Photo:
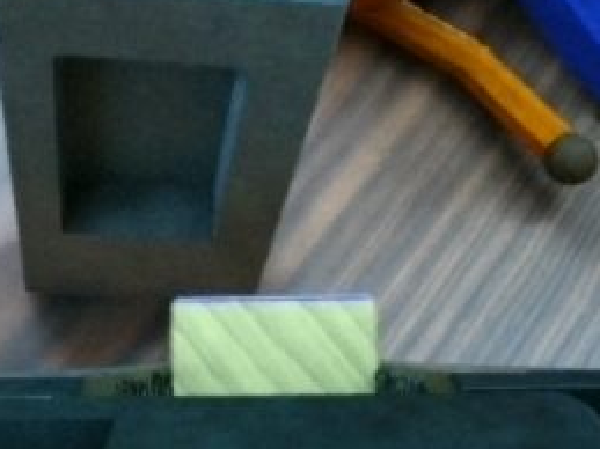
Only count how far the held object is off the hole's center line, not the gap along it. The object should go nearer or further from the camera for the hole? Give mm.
Nearer, 7.8 mm.
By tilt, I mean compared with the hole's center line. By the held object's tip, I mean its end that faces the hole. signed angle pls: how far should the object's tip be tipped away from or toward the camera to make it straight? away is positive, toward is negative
+8.3°
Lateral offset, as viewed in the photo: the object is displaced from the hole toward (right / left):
Right
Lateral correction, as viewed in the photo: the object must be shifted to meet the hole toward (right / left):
Left
